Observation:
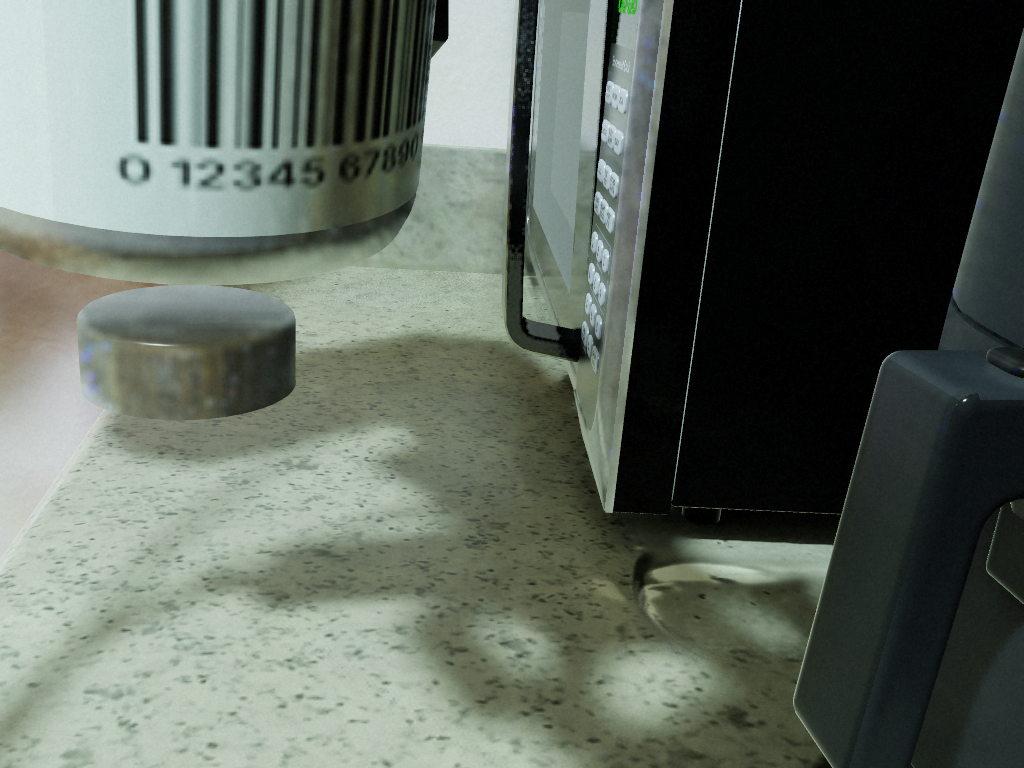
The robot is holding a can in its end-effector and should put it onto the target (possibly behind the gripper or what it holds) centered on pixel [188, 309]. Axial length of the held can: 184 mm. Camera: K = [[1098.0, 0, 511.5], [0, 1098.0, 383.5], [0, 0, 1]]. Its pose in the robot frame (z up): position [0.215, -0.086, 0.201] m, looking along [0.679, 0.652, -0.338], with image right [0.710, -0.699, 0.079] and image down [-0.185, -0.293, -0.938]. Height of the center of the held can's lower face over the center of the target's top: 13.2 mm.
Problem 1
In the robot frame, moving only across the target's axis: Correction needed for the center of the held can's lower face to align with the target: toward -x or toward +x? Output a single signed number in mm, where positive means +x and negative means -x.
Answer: +1.0
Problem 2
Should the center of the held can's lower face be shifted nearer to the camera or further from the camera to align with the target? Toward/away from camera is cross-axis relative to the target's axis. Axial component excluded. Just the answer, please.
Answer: Further
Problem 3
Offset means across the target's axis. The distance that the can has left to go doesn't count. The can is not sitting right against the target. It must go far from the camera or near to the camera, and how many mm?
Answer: Far from the camera, by 2.6 mm.
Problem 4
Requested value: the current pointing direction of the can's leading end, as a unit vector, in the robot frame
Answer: [0.04, 0.12, -0.99]
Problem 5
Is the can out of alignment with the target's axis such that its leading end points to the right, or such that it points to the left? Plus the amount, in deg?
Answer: Left, 1°
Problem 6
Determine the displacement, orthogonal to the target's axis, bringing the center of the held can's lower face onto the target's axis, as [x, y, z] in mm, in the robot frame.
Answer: [1.0, 2.4, 0.0]
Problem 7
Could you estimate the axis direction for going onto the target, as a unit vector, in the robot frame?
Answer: [0.00, 0.00, -1.00]
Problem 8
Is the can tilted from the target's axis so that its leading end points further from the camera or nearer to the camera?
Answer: Further
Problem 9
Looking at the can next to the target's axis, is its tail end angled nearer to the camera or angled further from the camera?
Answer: Nearer
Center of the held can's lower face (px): (188, 208)
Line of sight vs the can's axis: 72°
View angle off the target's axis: 73°
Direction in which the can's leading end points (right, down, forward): [-0.13, 0.89, 0.44]
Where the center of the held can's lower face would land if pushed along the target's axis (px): (191, 316)
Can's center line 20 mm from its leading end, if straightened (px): (185, 29)
